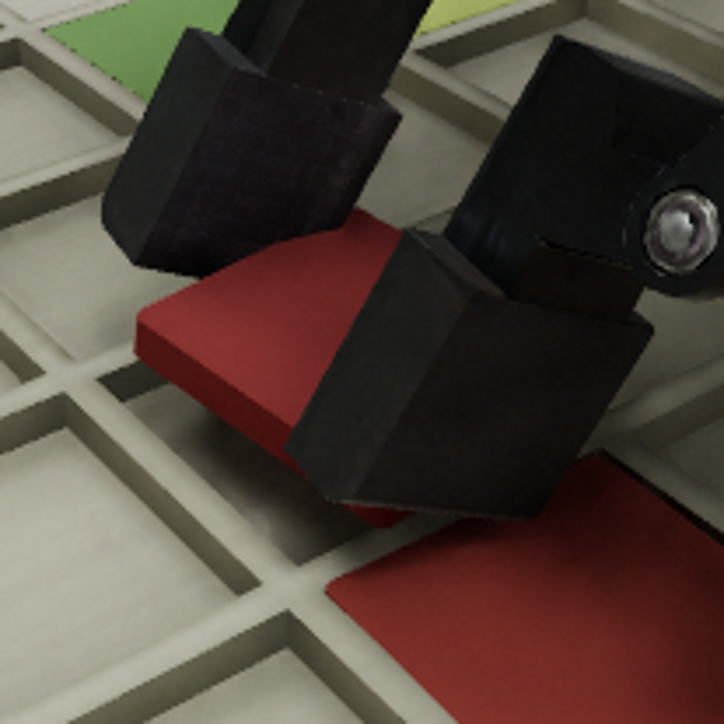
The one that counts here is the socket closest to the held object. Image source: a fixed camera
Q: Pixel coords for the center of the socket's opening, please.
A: (327,402)
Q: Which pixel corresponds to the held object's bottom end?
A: (363,370)
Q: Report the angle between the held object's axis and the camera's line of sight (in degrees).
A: 53
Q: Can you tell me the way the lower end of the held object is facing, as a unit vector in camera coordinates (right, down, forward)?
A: [-0.05, 0.86, 0.51]
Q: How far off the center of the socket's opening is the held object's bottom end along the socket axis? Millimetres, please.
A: 3.4 mm
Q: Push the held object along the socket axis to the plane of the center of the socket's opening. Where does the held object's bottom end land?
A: (362,405)
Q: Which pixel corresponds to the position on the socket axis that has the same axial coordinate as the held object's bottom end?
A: (328,367)
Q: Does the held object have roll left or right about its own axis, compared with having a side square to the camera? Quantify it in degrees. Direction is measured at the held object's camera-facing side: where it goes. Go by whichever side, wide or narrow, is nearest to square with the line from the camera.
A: 36 deg left
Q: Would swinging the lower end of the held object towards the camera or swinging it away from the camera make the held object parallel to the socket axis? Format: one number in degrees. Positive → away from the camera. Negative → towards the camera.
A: 0
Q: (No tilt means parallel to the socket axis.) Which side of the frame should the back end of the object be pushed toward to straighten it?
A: Left
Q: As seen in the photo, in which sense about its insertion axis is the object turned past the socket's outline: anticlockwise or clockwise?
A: anticlockwise
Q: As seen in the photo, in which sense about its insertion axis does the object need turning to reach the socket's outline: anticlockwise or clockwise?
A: clockwise
